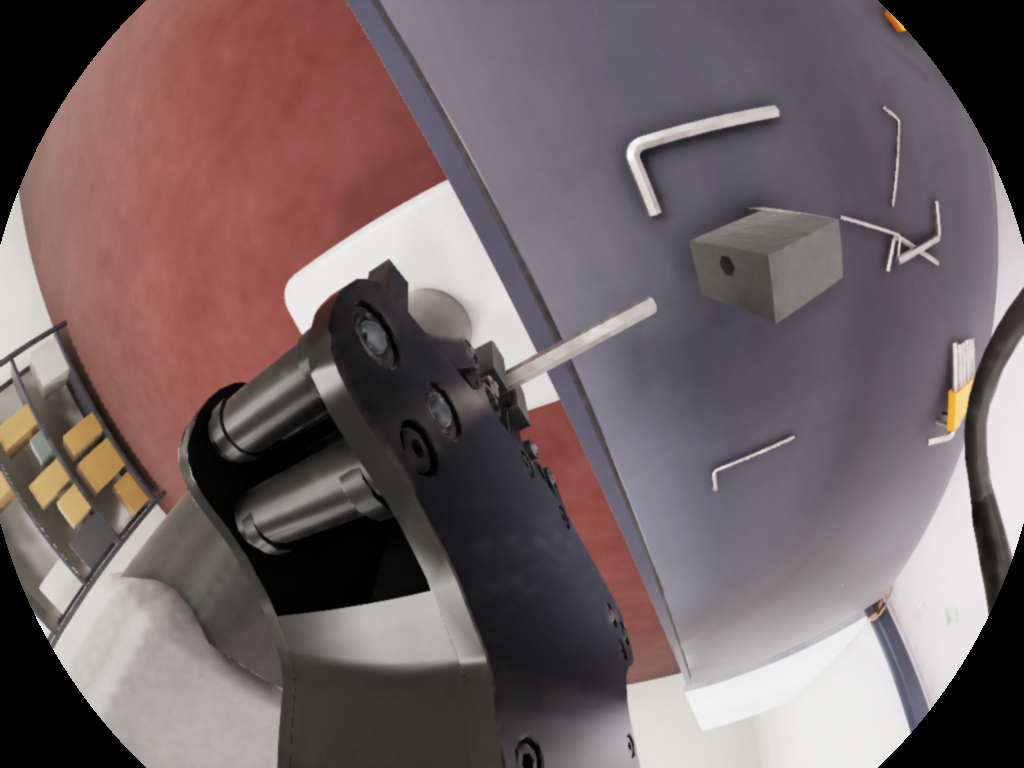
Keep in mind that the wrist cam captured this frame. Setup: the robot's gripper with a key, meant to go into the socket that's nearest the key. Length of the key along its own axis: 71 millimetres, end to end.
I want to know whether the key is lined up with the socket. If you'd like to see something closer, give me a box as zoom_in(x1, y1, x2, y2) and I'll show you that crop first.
zoom_in(500, 200, 770, 470)
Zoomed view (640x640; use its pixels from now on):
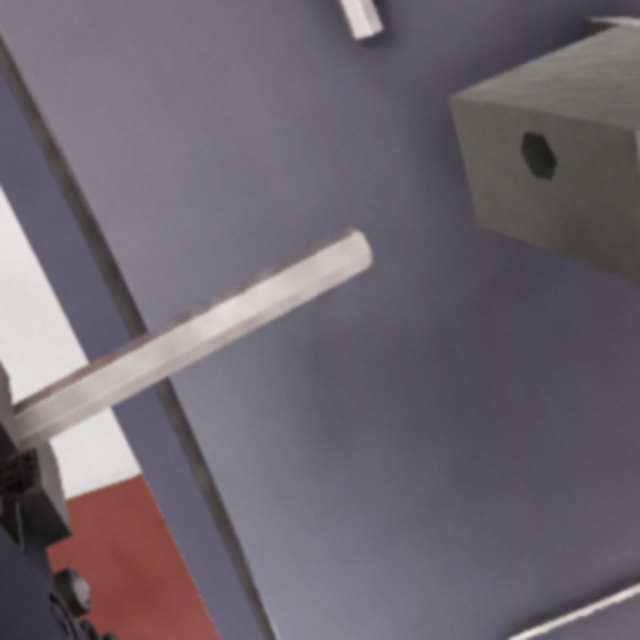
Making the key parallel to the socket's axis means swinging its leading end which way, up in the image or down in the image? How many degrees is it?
Down, 1°
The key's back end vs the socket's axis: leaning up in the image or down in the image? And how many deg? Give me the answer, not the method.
Down, 1°
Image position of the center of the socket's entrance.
(538, 156)
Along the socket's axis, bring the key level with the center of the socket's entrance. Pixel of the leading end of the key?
(554, 147)
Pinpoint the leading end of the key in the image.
(361, 244)
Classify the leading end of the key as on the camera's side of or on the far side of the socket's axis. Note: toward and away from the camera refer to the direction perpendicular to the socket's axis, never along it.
Camera's side
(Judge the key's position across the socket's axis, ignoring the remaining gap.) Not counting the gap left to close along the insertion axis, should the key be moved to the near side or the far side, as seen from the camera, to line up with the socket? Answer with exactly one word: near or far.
far
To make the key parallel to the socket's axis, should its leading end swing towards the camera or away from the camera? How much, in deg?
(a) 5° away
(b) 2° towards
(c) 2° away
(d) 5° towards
a
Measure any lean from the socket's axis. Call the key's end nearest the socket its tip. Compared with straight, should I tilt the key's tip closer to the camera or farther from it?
Farther from the camera.
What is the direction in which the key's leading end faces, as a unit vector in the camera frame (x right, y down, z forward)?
[0.88, -0.47, -0.08]
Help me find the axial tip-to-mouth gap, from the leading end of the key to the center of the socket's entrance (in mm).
33 mm
